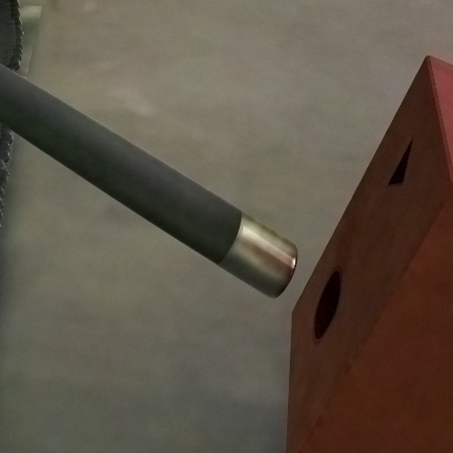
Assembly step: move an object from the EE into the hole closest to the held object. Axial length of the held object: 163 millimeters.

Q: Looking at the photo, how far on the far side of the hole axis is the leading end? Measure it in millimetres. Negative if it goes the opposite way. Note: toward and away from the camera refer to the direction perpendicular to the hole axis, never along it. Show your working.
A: Leading end at (286, 272), hole at (327, 305)
Gap along the axis ≈ 10.1 mm
Pushed straight in, it lands at (337, 292)
Its miss has a component of 4.4 px towards the camera
Scale that way ≈ 1.19 px/mm
Offset = 4.4 / 1.19 = 3.7 mm
So: -3.7
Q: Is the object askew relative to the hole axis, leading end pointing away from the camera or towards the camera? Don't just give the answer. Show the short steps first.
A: If it were straight, the object would be seen about 80° from end-on
It's seen about 76° from end-on
Its rear end leans 80 - 76 = 4° towards the camera, so its leading end points away from the camera
So: away
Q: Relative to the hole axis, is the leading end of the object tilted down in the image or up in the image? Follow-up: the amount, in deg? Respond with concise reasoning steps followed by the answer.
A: Leading end at (286, 272)
50 mm back along its center line: (46, 136)
If it were straight, that would be at (30, 171)
The difference has a component of 38.0 px up in the image
At about 5.61 px/mm, that's 38.0 / 5.61 = 6.8 mm
Its rear end leans asin(6.8 / 50) = 8° that way, so its leading end points down in the image
So: down, 8 deg
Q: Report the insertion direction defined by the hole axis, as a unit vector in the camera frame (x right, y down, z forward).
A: [0.93, 0.37, 0.08]
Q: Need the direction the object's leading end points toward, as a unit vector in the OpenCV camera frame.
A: [0.86, 0.49, 0.14]
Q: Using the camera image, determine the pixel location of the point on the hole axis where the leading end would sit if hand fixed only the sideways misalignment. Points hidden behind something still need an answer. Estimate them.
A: (277, 285)
